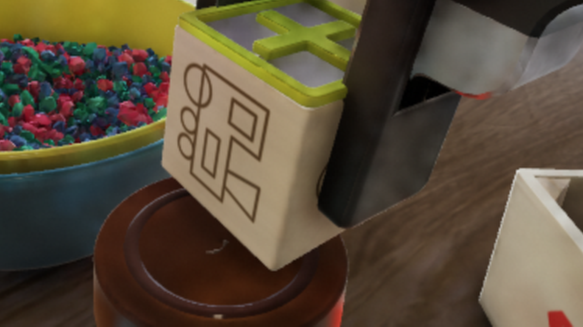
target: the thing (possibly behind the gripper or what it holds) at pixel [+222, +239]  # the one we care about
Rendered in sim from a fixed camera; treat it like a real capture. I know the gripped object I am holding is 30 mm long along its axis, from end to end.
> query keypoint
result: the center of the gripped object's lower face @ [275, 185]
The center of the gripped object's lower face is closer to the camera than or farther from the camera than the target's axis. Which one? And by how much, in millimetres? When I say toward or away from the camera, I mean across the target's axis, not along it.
3 mm farther
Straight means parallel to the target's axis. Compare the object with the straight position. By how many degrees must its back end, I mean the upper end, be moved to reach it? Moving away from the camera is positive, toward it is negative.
+4°
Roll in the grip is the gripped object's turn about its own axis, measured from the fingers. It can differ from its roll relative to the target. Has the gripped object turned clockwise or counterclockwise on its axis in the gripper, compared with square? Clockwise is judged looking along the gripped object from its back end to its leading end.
counterclockwise
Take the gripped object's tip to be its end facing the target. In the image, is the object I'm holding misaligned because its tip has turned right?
No
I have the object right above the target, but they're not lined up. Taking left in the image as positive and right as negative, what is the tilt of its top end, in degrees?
-4°
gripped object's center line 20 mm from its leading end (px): [296, 87]
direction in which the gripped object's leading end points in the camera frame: [-0.12, 0.88, 0.46]
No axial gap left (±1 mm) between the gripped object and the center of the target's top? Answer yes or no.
no
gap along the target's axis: 11 mm
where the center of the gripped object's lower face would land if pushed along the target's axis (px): [270, 233]
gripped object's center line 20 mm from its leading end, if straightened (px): [286, 83]
